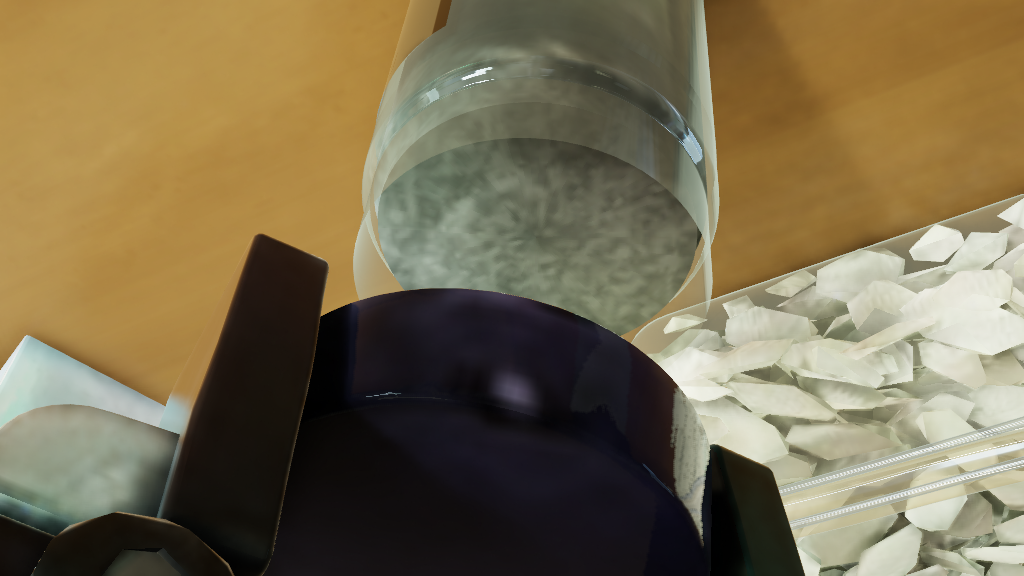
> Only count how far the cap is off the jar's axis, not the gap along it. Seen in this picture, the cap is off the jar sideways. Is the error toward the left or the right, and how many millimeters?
Toward the left, 3 mm
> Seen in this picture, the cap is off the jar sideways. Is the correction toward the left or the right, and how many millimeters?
Toward the right, 3 mm
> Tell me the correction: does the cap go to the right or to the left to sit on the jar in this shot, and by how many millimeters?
To the right, 3 millimeters
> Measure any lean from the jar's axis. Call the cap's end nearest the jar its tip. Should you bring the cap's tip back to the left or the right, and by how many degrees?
The left, 3°
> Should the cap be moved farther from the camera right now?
No
